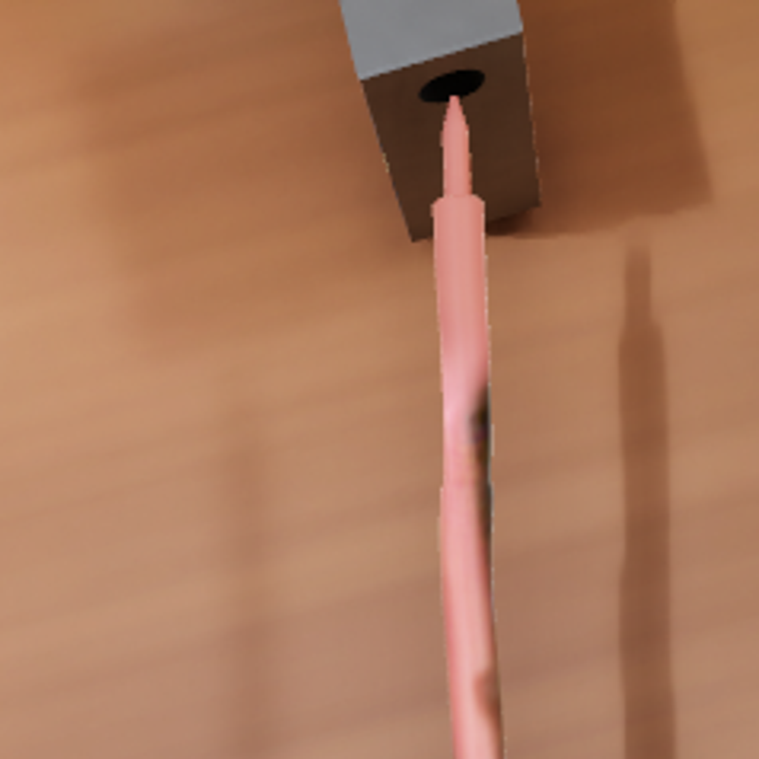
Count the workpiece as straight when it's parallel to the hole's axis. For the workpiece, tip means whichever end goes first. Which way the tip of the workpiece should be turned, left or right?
It should be turned to the left.
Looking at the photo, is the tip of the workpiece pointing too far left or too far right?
It's pointing too far right.
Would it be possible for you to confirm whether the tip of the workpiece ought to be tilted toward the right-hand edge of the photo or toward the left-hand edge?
It ought to be tilted toward the left-hand edge.
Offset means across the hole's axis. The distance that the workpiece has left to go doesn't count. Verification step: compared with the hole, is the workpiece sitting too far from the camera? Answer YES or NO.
NO
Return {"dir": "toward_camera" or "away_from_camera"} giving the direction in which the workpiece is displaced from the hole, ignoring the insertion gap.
{"dir": "toward_camera"}
